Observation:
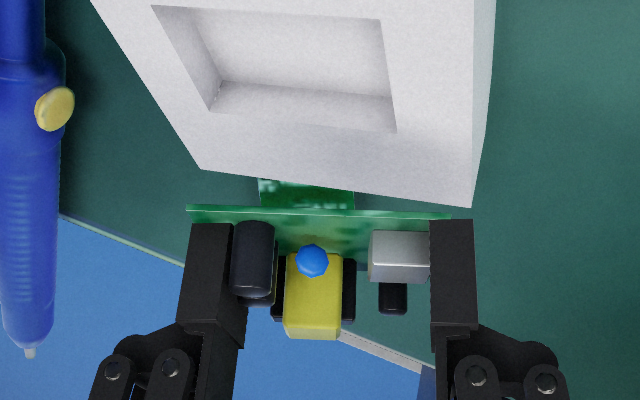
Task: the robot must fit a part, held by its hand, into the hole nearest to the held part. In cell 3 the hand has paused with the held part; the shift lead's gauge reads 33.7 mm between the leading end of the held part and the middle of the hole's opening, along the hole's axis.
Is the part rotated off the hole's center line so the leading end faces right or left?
left

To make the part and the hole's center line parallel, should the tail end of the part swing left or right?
left

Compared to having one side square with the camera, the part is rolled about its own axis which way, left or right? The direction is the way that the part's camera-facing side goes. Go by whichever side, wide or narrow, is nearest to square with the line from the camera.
left

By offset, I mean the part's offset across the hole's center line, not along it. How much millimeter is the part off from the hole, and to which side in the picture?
19.0 mm to the right

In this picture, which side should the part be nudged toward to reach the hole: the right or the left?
It should be nudged toward the left.

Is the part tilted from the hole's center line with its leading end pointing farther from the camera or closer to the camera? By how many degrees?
closer, 2 degrees

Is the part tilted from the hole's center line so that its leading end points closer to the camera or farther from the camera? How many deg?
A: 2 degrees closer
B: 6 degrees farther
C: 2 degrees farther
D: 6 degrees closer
A

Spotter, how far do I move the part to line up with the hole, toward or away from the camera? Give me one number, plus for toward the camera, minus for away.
+3.2 mm

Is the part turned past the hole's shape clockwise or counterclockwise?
clockwise

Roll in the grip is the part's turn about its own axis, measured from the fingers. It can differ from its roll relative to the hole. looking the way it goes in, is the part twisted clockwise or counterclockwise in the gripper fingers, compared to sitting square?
clockwise

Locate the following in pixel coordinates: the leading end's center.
(319, 239)

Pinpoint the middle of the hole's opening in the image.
(281, 73)

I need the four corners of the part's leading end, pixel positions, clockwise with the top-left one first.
(186, 203), (451, 212), (425, 267), (218, 260)

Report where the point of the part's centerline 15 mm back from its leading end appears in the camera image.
(316, 311)

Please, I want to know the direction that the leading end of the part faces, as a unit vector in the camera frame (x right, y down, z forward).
[0.04, -0.93, 0.37]

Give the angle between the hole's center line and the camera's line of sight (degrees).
55 degrees

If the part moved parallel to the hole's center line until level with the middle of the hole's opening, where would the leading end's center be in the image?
(358, 108)

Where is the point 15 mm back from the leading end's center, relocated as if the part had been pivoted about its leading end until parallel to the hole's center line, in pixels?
(299, 307)

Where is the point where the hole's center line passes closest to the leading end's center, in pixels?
(232, 204)
